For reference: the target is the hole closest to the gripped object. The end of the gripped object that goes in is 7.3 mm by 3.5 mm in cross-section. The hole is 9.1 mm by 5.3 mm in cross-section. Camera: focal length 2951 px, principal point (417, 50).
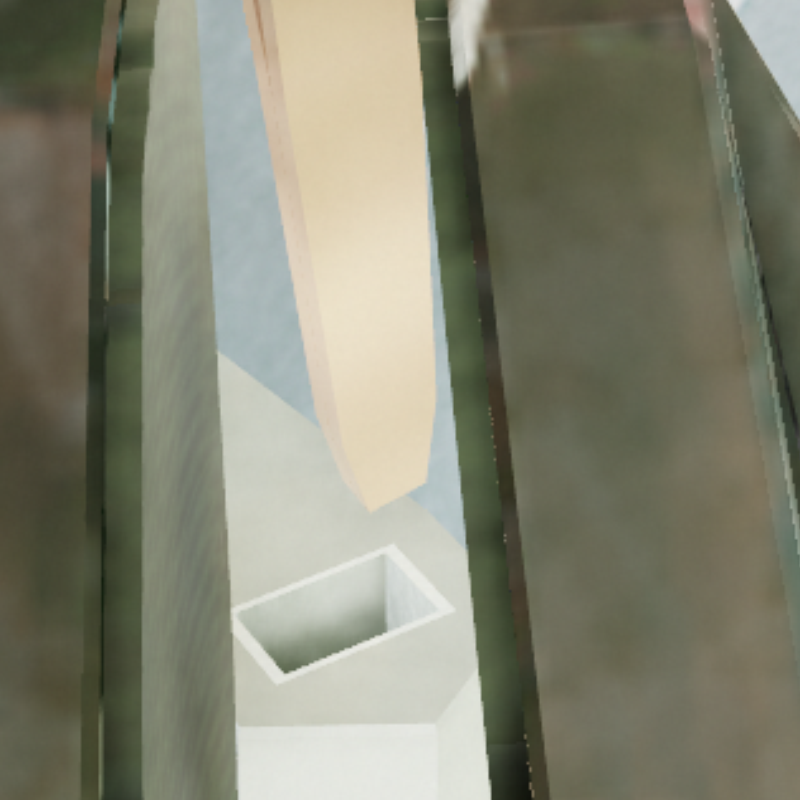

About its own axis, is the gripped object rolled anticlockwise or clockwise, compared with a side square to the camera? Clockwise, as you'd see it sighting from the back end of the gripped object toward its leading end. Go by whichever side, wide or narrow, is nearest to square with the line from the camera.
anticlockwise
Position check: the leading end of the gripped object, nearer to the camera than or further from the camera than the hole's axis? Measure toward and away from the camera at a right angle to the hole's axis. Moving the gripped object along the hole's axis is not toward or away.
nearer
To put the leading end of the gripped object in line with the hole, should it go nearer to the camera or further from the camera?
further
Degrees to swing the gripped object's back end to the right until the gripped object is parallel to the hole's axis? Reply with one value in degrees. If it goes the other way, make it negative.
4
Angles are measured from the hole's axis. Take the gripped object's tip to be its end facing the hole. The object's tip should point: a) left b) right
a
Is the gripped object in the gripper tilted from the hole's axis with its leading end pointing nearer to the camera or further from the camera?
further
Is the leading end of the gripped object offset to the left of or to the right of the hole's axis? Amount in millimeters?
right, 2 mm
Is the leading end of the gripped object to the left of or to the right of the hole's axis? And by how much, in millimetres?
right, 2 mm
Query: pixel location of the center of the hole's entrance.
(336, 612)
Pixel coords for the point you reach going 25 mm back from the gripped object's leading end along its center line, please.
(342, 103)
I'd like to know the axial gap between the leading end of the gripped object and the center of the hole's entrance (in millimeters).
11 mm
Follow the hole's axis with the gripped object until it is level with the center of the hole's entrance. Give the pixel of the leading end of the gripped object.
(385, 650)
